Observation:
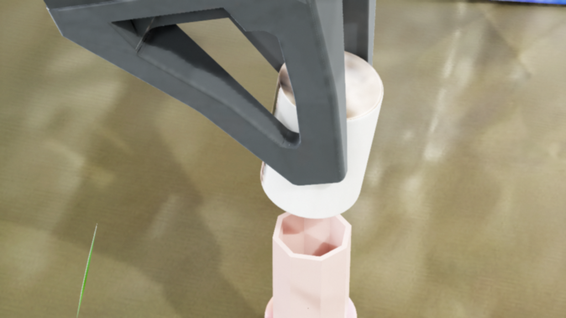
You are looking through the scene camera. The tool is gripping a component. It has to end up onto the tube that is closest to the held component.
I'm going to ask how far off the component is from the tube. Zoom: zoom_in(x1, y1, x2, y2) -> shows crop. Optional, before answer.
zoom_in(240, 110, 420, 290)
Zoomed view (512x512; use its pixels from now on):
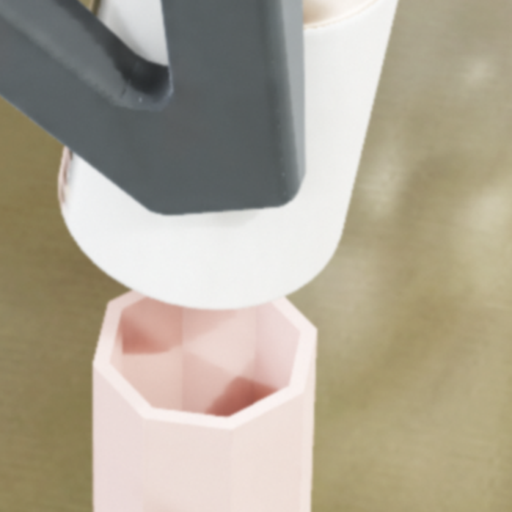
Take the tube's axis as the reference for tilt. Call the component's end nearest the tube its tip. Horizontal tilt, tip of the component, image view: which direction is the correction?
Right
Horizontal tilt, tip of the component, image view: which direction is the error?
Left
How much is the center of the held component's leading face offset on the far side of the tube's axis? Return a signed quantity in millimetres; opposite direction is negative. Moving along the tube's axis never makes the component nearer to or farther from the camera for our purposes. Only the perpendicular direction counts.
5.7
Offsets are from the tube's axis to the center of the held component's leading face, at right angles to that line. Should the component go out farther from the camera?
No
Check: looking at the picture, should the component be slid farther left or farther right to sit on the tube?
Farther right
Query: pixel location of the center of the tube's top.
(205, 347)
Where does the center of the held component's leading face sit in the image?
(199, 206)
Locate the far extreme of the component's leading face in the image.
(201, 103)
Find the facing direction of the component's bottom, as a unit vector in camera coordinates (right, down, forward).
[-0.13, 0.69, 0.71]
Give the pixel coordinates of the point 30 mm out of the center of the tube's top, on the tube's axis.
(209, 110)
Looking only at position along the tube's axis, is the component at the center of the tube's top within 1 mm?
no
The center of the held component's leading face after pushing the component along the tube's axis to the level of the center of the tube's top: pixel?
(198, 302)
